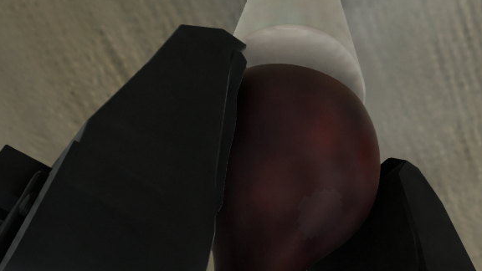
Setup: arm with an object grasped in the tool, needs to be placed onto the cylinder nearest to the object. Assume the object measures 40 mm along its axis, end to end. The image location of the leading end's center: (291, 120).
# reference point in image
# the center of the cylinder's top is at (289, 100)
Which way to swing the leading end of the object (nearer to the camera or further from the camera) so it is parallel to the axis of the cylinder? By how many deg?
further, 25°
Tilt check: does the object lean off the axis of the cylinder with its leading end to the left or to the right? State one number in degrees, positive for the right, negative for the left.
9
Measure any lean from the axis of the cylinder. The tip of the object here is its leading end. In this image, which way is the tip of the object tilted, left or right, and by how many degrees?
Right, 9 degrees
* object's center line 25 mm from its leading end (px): (260, 248)
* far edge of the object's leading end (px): (294, 168)
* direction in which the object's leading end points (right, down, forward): [0.21, -0.72, 0.66]
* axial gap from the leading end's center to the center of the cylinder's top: 9 mm
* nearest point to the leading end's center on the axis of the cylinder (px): (288, 119)
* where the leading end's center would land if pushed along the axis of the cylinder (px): (292, 101)
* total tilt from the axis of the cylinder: 26°
